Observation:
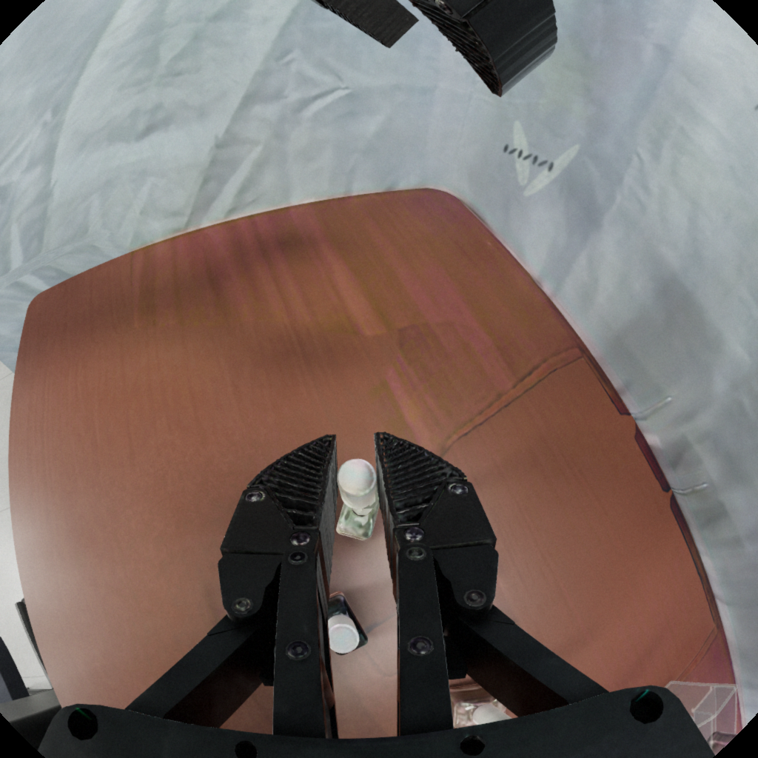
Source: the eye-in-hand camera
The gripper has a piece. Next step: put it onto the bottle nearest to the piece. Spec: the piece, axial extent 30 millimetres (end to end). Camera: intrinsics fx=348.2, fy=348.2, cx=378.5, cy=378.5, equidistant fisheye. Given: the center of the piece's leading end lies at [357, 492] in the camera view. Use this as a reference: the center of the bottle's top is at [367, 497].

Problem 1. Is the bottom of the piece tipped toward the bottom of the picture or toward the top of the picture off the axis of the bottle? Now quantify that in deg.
1° down
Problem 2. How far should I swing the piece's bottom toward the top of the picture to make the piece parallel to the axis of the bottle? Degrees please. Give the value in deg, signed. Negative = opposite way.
1
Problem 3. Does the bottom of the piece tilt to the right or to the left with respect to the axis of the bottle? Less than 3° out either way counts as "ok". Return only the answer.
right
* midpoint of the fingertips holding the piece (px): [356, 460]
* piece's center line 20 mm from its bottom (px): [357, 482]
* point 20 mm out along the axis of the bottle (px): [371, 490]
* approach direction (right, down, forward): [-0.14, 0.49, 0.86]
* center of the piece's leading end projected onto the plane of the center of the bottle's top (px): [355, 497]
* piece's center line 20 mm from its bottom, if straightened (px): [361, 483]
